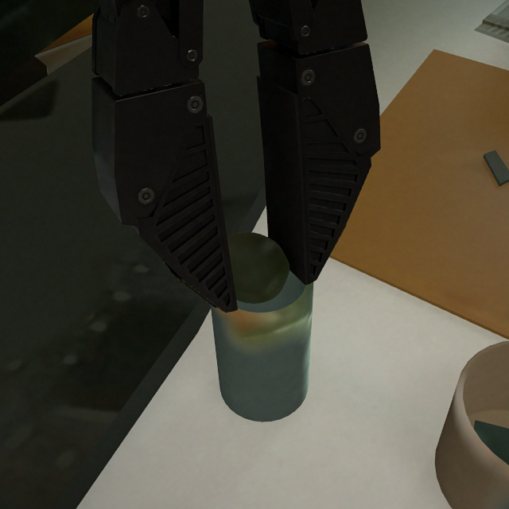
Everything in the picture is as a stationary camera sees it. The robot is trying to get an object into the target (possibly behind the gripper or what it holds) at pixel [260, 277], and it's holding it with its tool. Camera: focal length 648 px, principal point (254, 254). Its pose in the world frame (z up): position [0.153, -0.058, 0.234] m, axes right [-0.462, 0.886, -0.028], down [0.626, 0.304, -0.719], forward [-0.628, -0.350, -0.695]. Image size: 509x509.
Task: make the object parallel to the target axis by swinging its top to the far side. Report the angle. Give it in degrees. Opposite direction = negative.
9

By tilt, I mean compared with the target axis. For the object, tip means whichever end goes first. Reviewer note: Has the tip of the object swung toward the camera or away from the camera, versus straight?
The tip has swung 9° away from the camera.

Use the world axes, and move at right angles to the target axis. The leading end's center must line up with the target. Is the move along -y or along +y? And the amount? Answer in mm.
2 mm +y

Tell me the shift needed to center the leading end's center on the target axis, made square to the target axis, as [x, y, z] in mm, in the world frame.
[-5.7, 1.7, 0.0]

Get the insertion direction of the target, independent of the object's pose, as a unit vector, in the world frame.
[0.00, 0.00, -1.00]

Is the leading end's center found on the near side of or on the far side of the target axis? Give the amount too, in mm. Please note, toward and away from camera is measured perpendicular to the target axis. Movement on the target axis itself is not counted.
4 mm to the near side

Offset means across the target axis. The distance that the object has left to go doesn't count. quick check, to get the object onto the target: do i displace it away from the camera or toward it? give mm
away from the camera, 4 mm

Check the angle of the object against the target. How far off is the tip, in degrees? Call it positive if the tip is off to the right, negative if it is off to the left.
-14°
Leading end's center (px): (248, 272)
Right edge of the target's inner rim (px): (307, 276)
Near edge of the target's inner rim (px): (262, 312)
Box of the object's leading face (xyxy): [211, 243, 284, 304]
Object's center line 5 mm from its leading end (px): (251, 264)
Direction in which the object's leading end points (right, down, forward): [-0.22, 0.60, 0.77]
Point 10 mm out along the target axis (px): (260, 257)
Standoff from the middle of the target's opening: 7 mm
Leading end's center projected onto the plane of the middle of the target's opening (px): (249, 286)
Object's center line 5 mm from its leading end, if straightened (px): (248, 262)
